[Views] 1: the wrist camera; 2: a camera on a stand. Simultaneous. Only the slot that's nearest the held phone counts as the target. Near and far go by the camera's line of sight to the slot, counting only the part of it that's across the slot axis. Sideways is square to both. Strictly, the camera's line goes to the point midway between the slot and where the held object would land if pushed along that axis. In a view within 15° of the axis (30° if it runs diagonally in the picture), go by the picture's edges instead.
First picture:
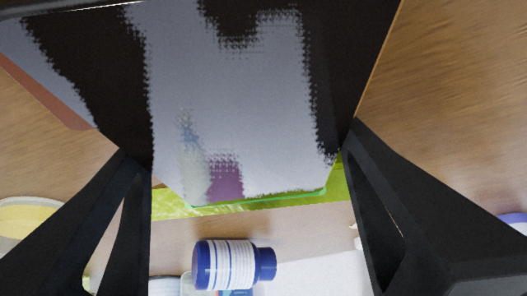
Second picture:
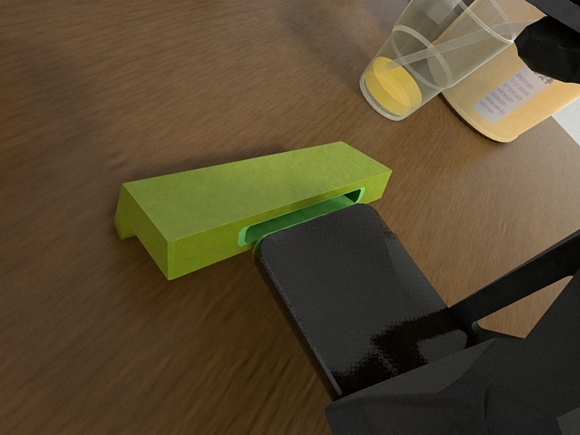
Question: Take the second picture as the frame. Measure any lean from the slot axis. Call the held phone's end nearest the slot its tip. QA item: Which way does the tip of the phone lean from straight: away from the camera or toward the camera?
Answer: The tip leans 13° toward the camera.
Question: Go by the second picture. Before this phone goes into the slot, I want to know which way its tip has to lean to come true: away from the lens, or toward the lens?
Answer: Away from the lens
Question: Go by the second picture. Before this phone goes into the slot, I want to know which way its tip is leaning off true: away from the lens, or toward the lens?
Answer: Toward the lens
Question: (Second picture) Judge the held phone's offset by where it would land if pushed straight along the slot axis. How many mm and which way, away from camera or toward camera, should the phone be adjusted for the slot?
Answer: 1.0 mm away from the camera.
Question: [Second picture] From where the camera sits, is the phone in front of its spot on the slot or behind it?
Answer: in front
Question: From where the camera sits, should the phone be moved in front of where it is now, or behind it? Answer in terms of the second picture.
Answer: behind
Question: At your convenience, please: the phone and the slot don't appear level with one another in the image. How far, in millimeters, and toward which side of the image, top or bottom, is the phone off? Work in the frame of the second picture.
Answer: Toward the bottom, 1.8 mm
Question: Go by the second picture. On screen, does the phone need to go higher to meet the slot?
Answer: Yes
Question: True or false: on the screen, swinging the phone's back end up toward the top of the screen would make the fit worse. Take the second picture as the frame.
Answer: False
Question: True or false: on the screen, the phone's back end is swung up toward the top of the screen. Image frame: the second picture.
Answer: False
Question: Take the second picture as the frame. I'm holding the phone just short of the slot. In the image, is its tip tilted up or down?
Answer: Up
